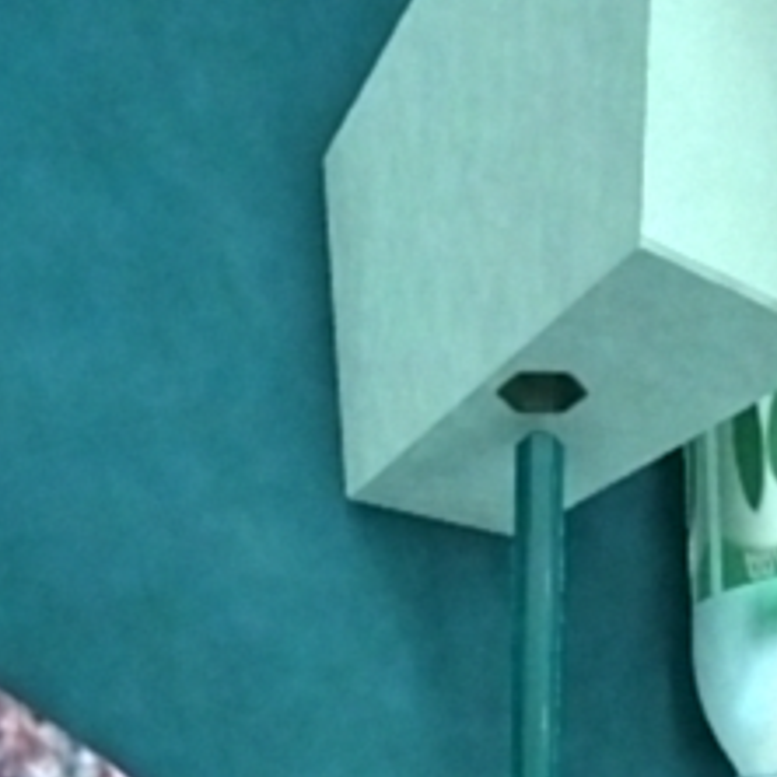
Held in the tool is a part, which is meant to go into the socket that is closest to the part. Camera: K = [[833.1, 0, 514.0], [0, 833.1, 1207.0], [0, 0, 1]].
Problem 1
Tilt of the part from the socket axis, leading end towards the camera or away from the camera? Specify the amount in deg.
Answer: 4.6 deg away
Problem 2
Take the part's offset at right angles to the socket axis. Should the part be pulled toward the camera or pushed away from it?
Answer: pulled
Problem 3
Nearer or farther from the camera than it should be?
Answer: farther
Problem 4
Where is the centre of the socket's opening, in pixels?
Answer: [542, 393]
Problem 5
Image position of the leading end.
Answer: [540, 443]
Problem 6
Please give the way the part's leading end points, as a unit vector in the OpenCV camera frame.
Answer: [0.02, -0.95, -0.31]
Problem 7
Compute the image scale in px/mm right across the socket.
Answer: 7.3
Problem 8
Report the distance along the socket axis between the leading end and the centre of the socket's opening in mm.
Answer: 3.4 mm
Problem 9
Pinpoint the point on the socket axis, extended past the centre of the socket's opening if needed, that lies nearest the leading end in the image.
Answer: [542, 424]
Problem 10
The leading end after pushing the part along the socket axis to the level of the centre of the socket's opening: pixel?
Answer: [540, 412]
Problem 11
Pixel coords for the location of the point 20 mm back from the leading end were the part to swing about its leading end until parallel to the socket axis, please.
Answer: [539, 608]
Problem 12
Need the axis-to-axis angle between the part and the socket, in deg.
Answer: 4.7
